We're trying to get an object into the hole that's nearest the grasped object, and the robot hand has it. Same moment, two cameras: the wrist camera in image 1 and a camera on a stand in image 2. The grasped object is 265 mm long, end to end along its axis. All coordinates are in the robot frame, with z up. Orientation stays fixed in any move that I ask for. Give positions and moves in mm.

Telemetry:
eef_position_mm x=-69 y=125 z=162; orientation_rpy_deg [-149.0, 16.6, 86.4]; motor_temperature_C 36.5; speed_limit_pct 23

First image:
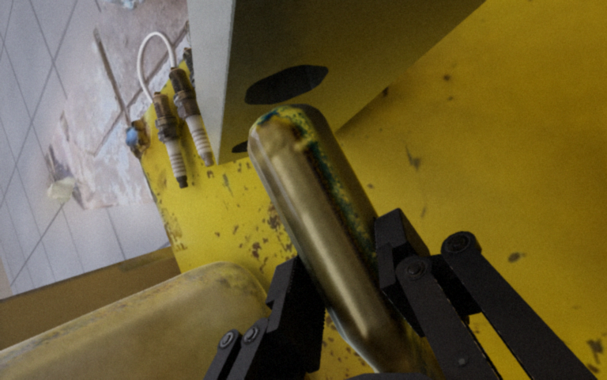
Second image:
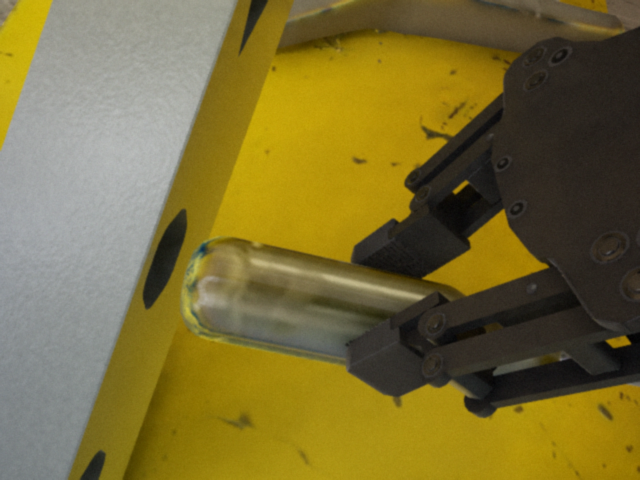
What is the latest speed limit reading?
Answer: 23%
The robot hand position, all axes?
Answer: x=-69 y=125 z=162
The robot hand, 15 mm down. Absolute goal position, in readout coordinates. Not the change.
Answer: x=-69 y=125 z=147
